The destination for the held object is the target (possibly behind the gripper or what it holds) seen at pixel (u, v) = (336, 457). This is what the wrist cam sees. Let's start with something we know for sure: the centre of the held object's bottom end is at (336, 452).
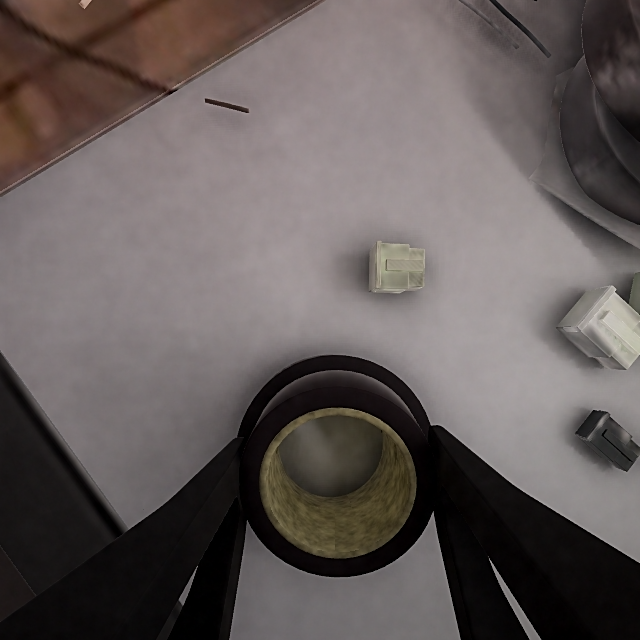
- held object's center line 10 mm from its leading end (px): (336, 468)
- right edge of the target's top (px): (436, 455)
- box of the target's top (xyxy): [234, 355, 435, 561]
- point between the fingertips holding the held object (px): (336, 450)
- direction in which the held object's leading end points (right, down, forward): [0.03, -0.10, 0.99]
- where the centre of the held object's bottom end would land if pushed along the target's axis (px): (333, 446)
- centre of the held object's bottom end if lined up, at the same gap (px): (339, 464)
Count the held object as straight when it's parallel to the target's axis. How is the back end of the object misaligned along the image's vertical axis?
Tilted down
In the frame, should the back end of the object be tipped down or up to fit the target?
up
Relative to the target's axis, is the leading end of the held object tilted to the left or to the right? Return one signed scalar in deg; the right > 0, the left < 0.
5
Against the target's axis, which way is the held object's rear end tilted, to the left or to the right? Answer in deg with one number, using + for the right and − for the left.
-5
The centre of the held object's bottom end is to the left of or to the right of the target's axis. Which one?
left
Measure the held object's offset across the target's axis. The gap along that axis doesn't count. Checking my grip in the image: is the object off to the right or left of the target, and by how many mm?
Left, 0.9 mm
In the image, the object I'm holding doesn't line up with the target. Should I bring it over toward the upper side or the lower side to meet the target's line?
lower
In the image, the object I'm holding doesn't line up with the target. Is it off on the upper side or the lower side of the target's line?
upper
